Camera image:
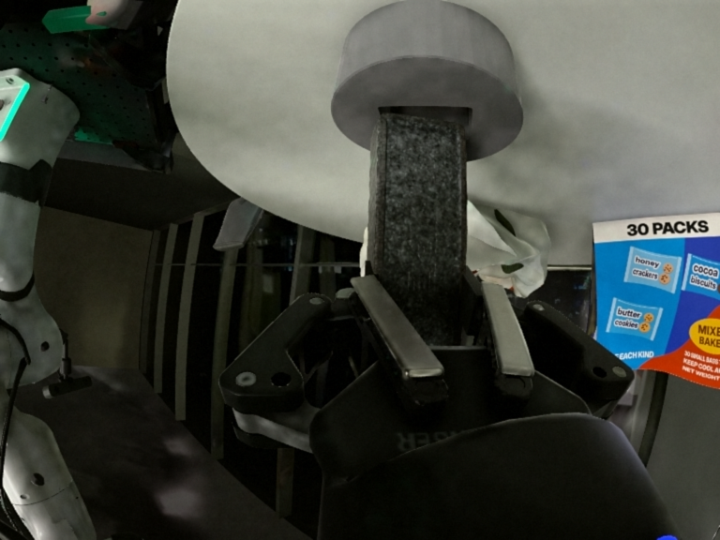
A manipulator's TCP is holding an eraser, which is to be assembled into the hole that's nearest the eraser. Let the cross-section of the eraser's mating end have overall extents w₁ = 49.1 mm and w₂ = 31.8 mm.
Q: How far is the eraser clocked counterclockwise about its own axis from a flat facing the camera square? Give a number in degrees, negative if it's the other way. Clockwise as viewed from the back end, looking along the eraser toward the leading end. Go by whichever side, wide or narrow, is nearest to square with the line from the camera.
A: -16
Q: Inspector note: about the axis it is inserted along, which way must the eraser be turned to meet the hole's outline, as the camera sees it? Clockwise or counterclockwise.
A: counterclockwise
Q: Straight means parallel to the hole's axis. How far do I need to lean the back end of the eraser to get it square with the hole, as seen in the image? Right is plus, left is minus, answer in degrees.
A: -3°
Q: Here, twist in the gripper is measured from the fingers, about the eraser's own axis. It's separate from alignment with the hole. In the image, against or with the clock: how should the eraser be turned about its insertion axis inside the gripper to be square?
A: against the clock
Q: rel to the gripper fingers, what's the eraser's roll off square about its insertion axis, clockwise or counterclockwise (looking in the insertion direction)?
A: clockwise
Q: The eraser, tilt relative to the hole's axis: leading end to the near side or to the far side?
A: Near side
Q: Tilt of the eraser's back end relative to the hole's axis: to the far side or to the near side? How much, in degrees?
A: Far side, 8°
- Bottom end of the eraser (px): [415, 127]
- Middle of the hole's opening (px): [426, 123]
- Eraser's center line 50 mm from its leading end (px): [415, 211]
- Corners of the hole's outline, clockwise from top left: [376, 106], [473, 107], [469, 140], [388, 137]
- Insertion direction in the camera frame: [0.11, -0.99, 0.11]
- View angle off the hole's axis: 56°
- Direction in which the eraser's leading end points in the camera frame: [0.04, -1.00, -0.02]
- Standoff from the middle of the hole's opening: 3.7 mm
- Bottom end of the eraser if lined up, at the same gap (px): [426, 128]
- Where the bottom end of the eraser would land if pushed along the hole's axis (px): [416, 122]
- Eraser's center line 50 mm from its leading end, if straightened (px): [410, 207]
